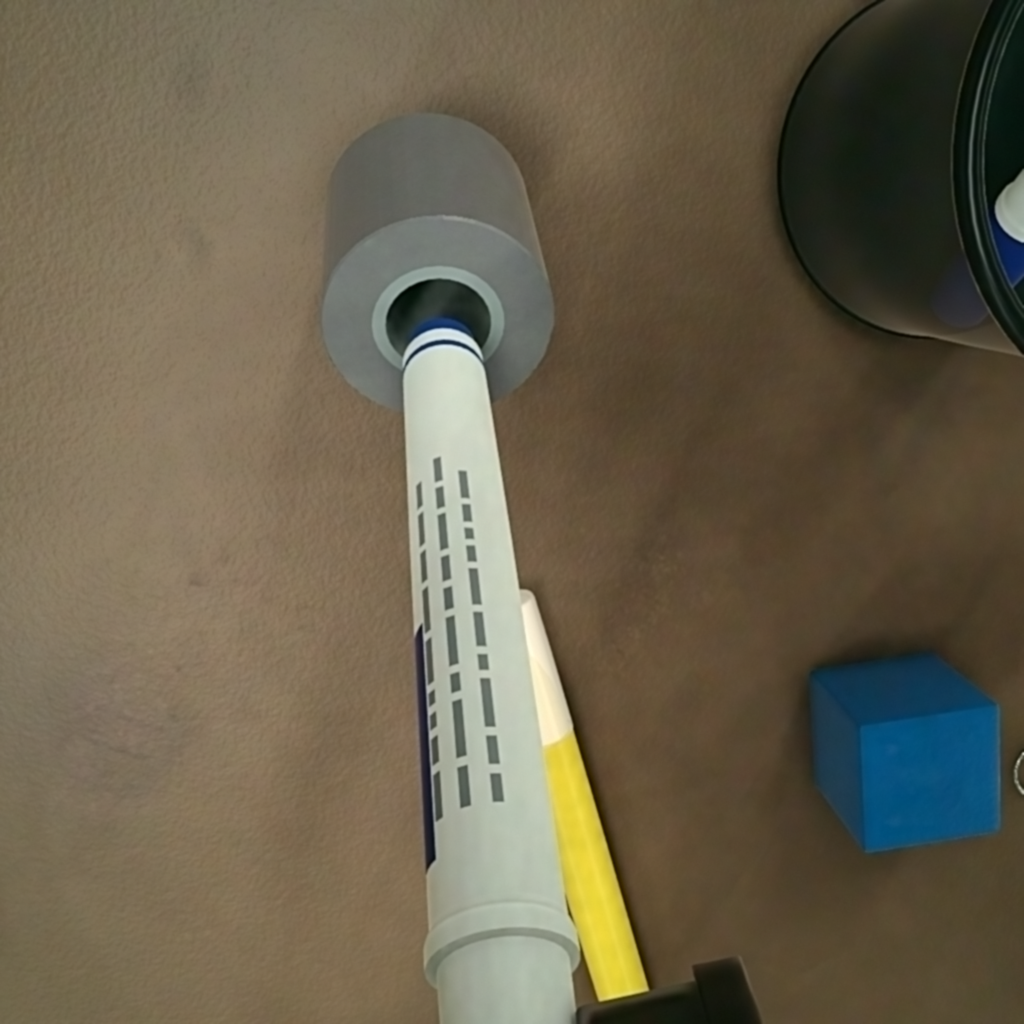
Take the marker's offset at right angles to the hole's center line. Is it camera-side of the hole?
No.
